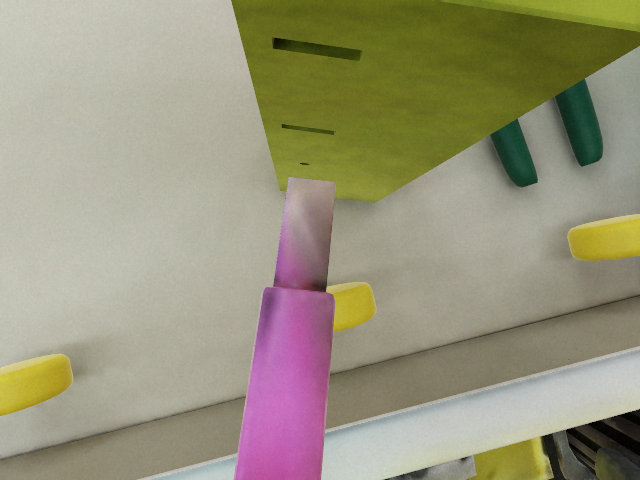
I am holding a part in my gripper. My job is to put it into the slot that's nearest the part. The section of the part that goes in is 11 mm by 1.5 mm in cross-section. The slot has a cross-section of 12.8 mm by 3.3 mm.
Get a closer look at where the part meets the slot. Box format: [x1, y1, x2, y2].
[220, 70, 490, 340]
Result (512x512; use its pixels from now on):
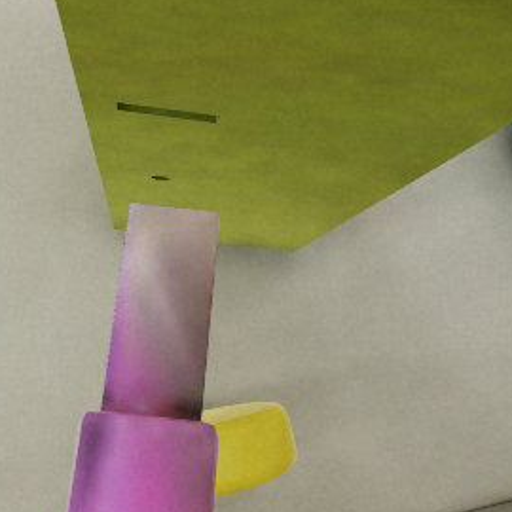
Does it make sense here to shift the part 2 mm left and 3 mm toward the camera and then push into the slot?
No. That move goes the wrong way. Swing the part's rear end 21° away from the camera, pivoting on its leading end. Turn it 2° clockwise, as seen from its rear end. Move the part 2 mm left and 3 mm away from the camera. Then slide it straight in.
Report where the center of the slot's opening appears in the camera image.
(167, 112)
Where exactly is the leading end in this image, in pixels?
(174, 209)
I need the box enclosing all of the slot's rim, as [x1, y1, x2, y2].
[116, 102, 219, 123]
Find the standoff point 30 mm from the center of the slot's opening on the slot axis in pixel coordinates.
(139, 350)
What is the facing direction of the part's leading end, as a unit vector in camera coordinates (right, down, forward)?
[0.09, -0.92, 0.38]
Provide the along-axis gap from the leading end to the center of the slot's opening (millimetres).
13 mm
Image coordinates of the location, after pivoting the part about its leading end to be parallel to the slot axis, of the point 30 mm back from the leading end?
(145, 456)
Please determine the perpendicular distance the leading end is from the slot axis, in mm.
4 mm
